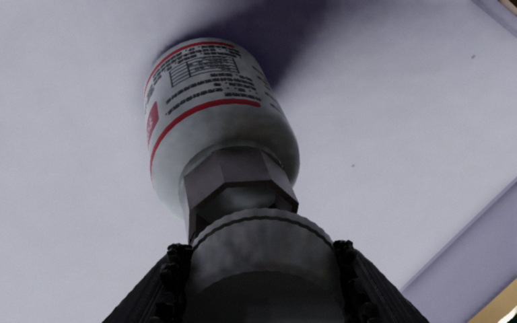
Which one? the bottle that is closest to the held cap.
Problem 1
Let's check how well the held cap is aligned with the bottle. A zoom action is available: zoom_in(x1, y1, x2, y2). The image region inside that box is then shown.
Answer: zoom_in(120, 63, 380, 323)
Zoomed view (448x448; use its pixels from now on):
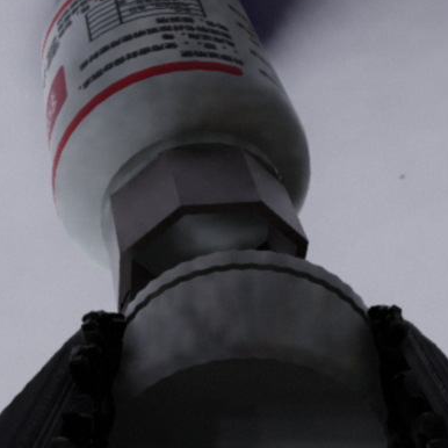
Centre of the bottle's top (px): (213, 278)
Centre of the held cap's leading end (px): (247, 355)
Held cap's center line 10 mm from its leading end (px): (247, 422)
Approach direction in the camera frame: [-0.22, -0.58, 0.79]
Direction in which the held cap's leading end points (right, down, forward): [0.00, -0.51, 0.86]
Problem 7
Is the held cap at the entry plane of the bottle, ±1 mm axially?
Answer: No
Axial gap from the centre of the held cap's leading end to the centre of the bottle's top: 11 mm
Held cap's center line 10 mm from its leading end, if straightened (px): (269, 427)
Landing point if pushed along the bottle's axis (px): (226, 287)
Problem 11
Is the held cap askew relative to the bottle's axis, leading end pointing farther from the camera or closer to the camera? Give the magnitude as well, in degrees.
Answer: 8° farther
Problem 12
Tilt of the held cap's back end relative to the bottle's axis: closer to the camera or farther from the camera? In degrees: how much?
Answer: 8° closer
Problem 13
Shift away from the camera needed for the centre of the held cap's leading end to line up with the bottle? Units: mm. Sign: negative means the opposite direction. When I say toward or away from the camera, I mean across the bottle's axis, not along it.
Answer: -2
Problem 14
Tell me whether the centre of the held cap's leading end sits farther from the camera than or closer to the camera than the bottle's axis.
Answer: Farther
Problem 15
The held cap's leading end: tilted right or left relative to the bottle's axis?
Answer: Right
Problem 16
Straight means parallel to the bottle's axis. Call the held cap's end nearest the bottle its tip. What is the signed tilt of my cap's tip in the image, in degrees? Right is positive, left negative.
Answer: 11°
